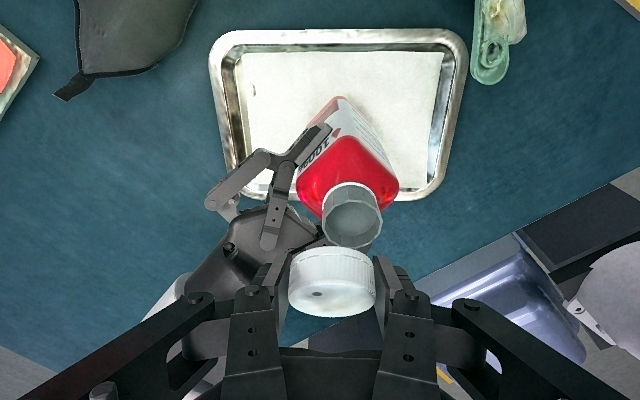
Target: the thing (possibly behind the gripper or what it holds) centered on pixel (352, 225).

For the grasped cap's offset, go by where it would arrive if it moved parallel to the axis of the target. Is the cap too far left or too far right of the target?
left
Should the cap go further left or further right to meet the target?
right
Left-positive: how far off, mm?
12.5 mm
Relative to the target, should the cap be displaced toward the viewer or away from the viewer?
Toward the viewer
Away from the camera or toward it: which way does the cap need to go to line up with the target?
toward
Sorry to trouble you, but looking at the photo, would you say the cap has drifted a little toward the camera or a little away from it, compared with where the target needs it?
away
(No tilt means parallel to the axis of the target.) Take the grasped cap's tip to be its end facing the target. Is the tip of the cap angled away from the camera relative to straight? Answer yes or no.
no
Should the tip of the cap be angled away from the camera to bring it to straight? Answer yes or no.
yes
